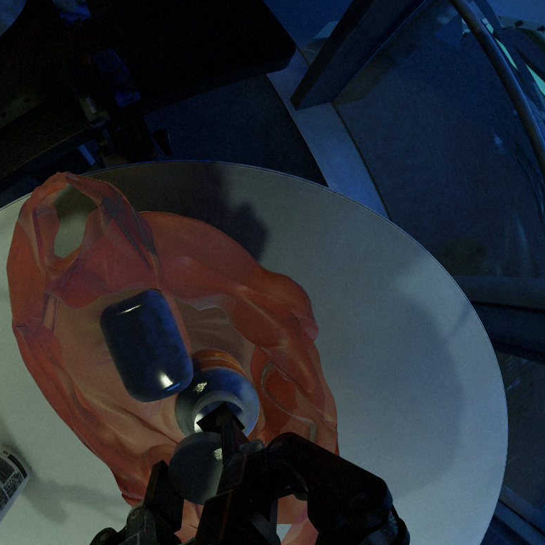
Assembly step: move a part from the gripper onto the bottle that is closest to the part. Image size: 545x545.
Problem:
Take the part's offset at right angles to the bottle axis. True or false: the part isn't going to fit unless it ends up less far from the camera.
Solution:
True
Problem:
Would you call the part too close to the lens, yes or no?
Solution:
No
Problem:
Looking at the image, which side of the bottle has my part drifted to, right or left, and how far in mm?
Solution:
Left, 11.2 mm
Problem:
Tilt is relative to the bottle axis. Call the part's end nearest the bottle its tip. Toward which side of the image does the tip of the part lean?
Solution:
Right
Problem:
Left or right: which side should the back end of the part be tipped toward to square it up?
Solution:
Right
